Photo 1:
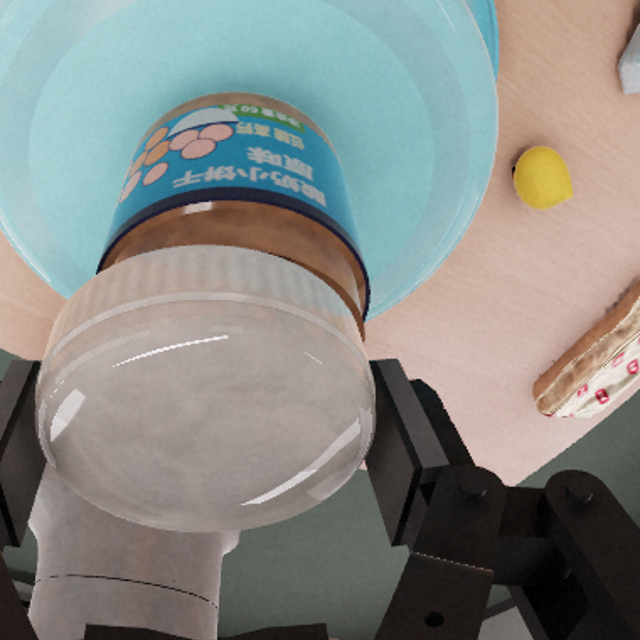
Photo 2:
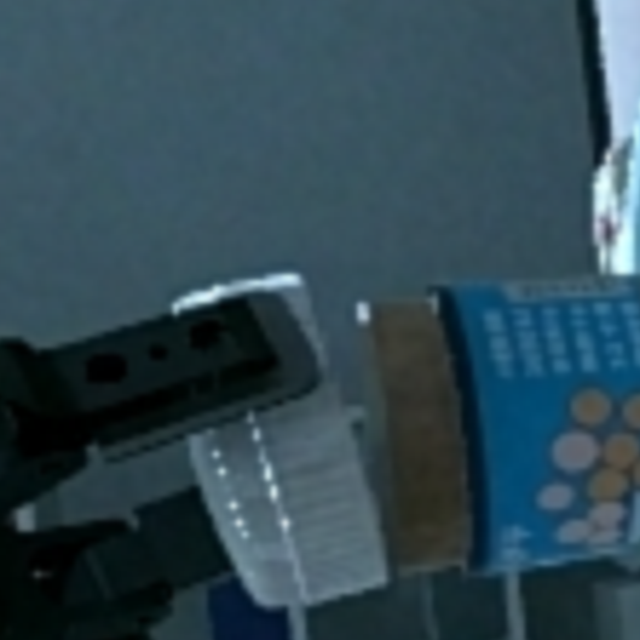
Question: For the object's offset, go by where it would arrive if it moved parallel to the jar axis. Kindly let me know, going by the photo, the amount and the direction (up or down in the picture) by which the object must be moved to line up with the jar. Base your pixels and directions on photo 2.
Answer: Down, 2.8 mm

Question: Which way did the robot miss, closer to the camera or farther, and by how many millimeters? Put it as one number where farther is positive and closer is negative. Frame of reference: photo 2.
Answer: -4.5 mm

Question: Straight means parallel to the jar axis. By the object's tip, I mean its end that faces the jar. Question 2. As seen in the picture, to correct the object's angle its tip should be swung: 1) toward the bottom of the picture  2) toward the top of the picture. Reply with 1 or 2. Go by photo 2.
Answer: 1
